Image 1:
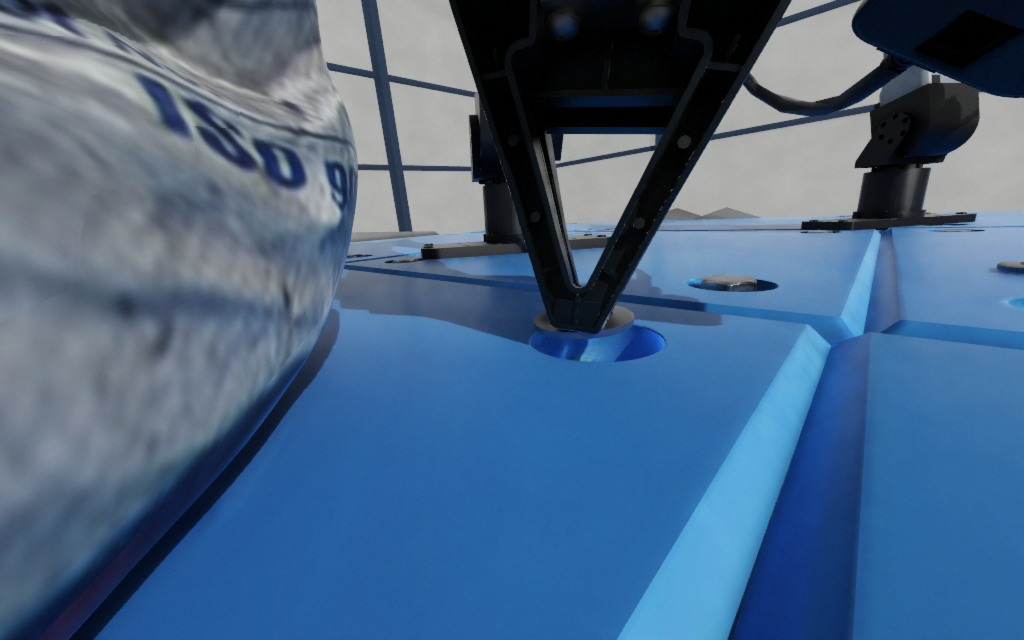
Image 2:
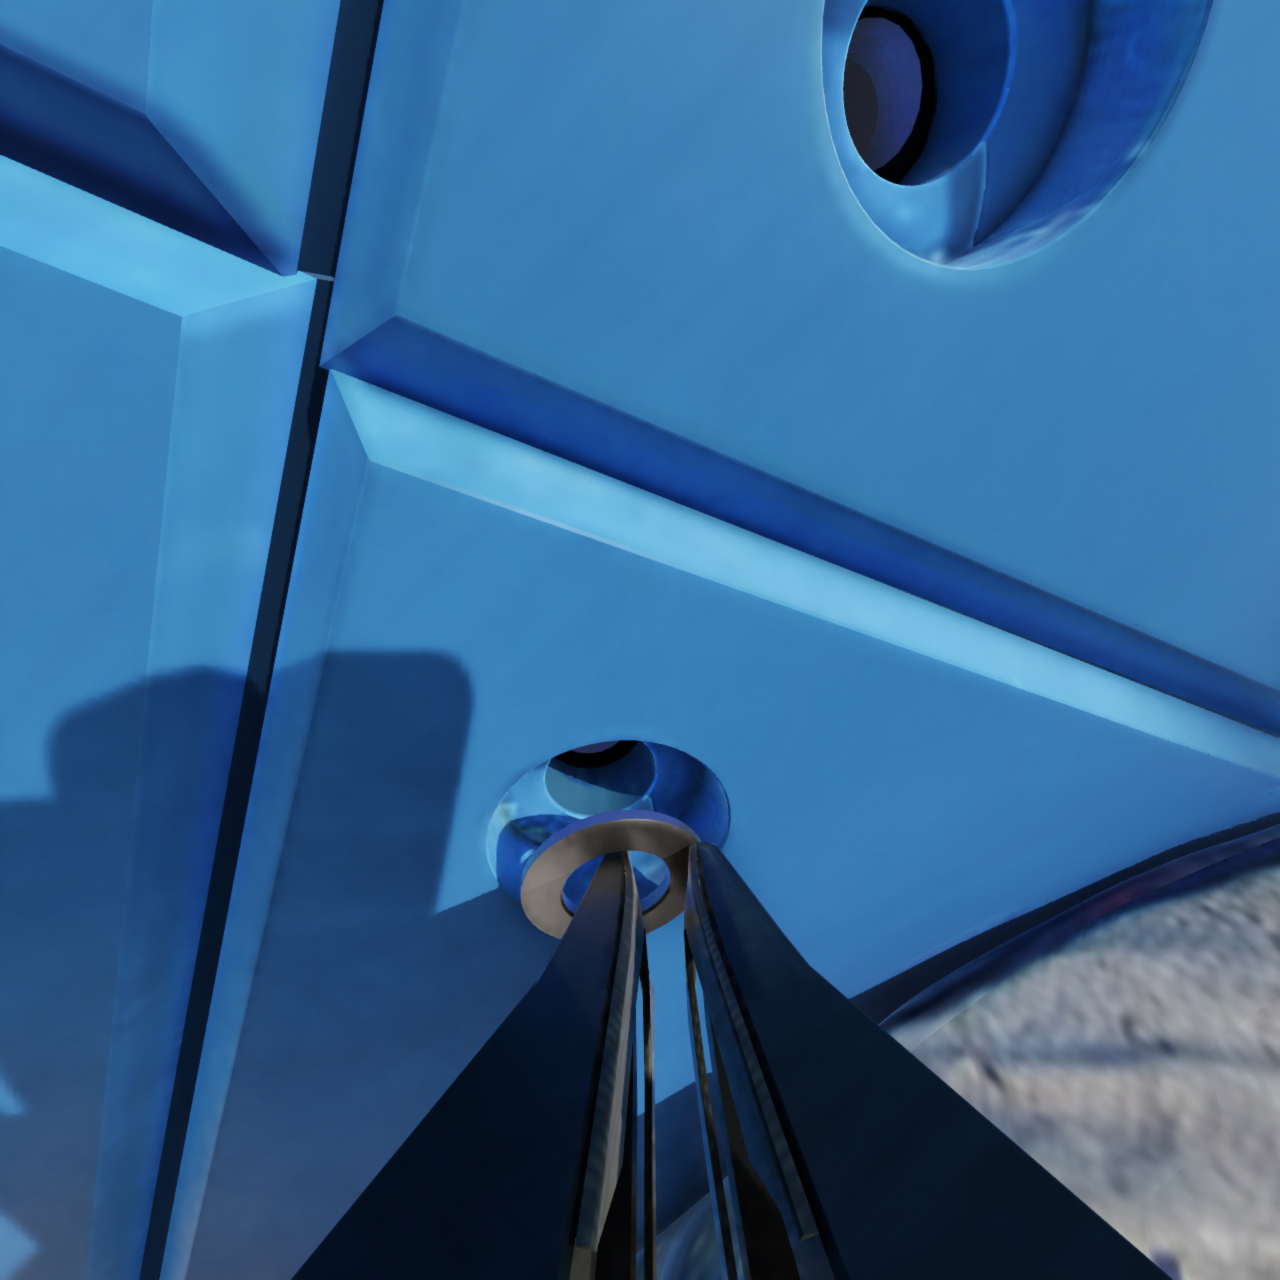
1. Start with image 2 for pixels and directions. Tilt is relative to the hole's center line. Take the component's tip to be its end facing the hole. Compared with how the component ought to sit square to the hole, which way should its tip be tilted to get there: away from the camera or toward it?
Away from the camera

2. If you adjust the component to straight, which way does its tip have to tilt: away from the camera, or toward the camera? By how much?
Away from the camera, 3 degrees

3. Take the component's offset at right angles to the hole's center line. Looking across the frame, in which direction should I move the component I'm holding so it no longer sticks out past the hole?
To the right.

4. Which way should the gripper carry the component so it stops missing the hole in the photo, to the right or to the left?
It should carry it to the right.

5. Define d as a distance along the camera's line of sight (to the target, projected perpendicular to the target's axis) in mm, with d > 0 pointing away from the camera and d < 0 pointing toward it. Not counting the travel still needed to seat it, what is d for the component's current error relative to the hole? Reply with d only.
4

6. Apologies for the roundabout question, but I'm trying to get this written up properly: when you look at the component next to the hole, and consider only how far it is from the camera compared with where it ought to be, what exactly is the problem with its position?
It's too far from the camera

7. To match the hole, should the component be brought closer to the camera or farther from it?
Closer
